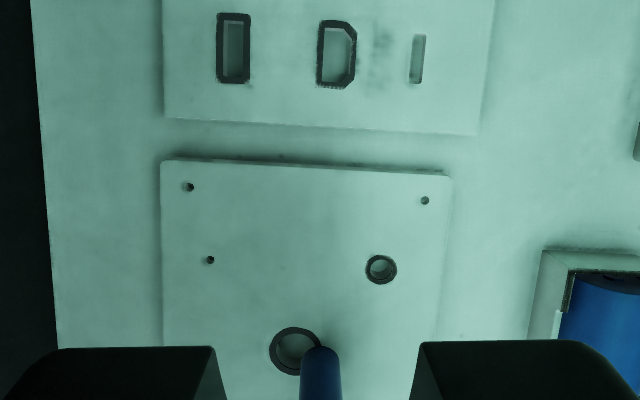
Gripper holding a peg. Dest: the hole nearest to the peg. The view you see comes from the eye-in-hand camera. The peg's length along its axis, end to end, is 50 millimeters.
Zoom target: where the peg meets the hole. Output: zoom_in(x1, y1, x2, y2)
zoom_in(240, 260, 380, 400)
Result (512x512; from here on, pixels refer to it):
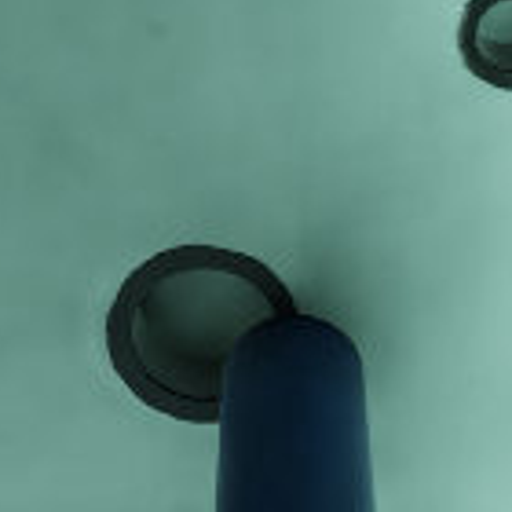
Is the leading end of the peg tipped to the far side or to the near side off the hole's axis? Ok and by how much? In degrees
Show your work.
If it were straight, the peg would be seen about 33° from end-on
It's seen about 32° from end-on
Its tail end leans 33 - 32 = 1° to the near side, so its leading end points to the far side
=> 1° to the far side
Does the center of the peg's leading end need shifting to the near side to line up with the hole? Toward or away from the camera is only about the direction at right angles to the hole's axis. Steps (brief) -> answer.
Leading end at (293, 376), hole at (204, 335)
Gap along the axis ≈ 1.7 mm
Pushed straight in, it lands at (293, 367)
Its miss has a component of 29.0 px to the far side
Scale that way ≈ 7.88 px/mm
Offset = 29.0 / 7.88 = 3.7 mm
=> Yes
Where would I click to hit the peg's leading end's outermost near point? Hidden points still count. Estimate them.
(296, 311)
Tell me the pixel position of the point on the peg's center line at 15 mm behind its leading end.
(294, 456)
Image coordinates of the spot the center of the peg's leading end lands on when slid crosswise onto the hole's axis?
(204, 344)
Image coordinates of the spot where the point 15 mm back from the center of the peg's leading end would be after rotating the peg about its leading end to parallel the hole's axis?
(294, 459)
